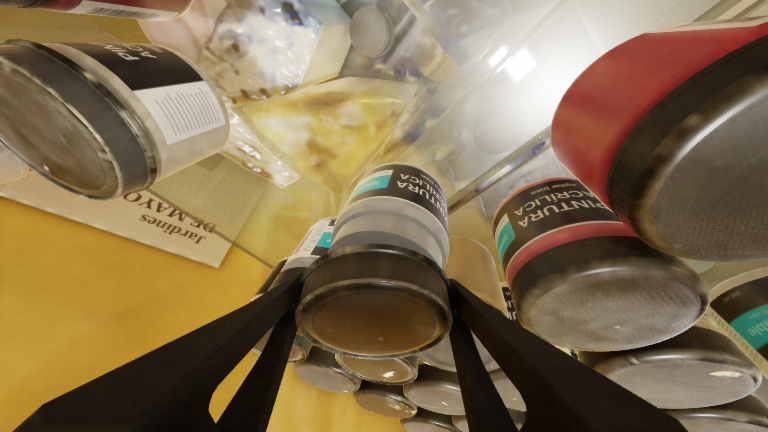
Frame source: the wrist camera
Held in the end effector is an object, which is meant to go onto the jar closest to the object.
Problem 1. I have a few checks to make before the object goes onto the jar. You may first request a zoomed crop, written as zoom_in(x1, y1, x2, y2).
zoom_in(240, 180, 480, 420)
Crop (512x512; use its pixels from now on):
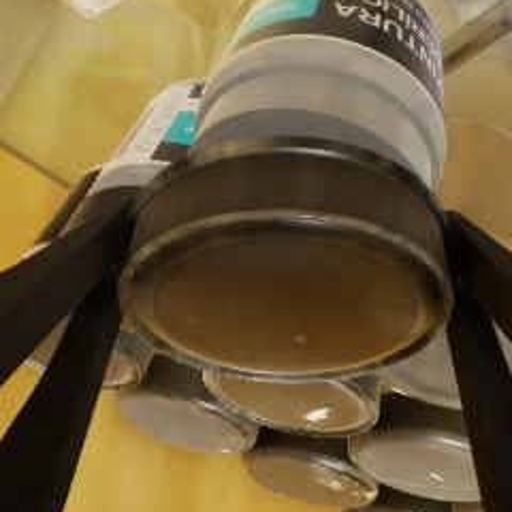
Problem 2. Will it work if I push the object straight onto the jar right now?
No. Tilt the object's back end 10° left, pivoting on its leading end. Shift the object 0.6 mm right and 1.1 mm toward the camera. Then push it straight on.
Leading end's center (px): [289, 248]
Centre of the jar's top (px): [302, 205]
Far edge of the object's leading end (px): [270, 323]
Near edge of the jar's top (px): [325, 112]
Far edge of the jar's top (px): [285, 272]
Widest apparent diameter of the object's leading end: 320 px
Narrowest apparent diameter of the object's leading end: 189 px
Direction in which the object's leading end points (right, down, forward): [0.01, -0.61, 0.79]
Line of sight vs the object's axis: 57°
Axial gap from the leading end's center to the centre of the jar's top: 11.7 mm
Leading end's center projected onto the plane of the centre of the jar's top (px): [299, 207]
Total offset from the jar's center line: 1.2 mm
